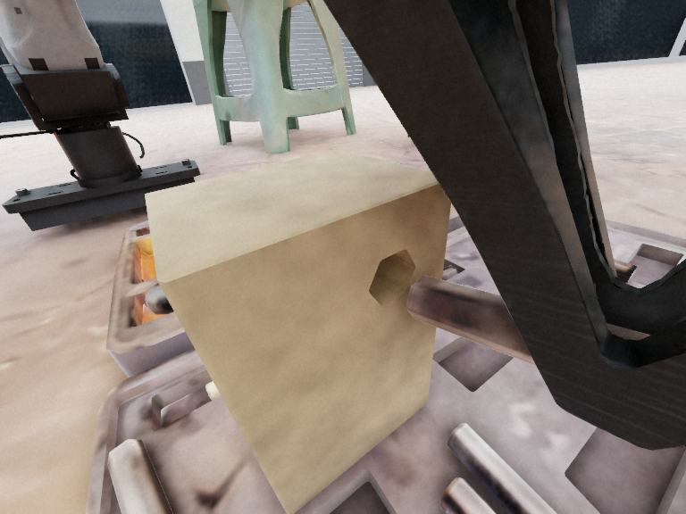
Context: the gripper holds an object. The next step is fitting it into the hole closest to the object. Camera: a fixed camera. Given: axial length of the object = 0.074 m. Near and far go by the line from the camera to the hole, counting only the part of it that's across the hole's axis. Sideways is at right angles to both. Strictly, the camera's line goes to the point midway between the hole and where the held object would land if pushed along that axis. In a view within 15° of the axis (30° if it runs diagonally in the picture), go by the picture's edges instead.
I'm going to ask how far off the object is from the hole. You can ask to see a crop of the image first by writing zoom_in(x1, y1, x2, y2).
zoom_in(340, 190, 580, 430)
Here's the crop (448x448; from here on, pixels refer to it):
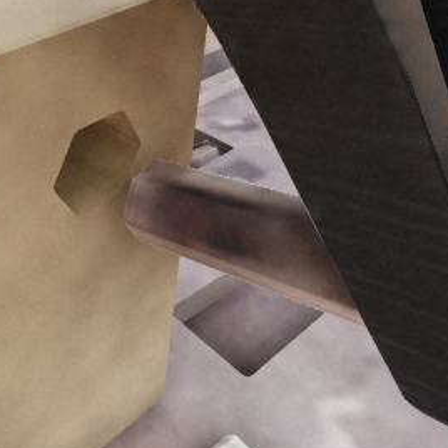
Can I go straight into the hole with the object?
Not yet. Tilt the object's tail end 14.8 deg toward the bottom of the picture and 3.8 deg nearer to the camera, pivoting on its leading end. Move the object 7.3 mm nearer to the camera. Then push it straight in.
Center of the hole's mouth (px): [99, 164]
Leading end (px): [142, 197]
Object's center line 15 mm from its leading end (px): [257, 234]
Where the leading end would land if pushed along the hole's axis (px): [123, 184]
